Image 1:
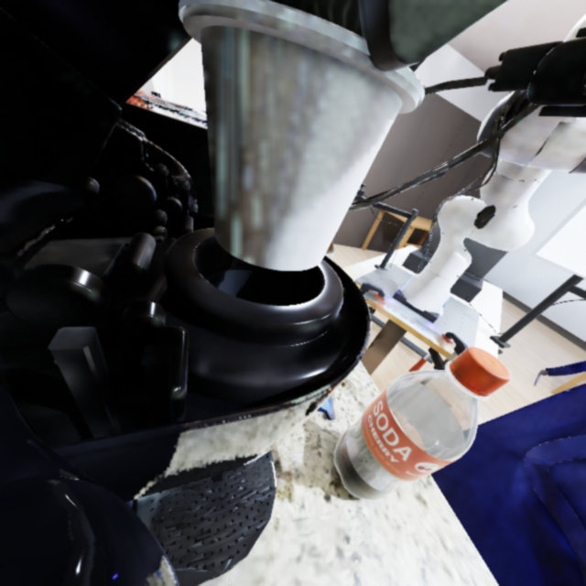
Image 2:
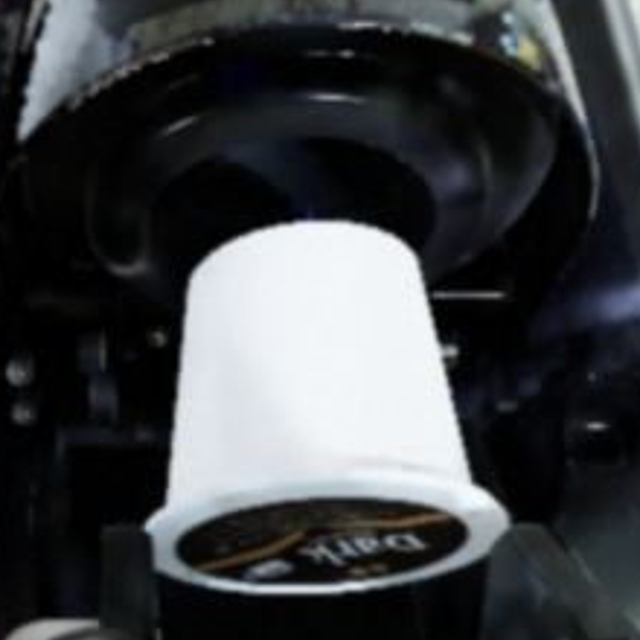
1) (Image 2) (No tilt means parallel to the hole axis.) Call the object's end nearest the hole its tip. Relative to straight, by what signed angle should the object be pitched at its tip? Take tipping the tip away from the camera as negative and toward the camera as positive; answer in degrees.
-3°

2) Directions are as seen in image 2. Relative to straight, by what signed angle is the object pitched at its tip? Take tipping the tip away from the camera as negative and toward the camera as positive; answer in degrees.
+3°

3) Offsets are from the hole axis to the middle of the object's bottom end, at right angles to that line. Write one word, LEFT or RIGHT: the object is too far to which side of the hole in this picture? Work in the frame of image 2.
RIGHT

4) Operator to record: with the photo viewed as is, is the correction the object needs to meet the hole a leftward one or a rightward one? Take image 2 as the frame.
Leftward
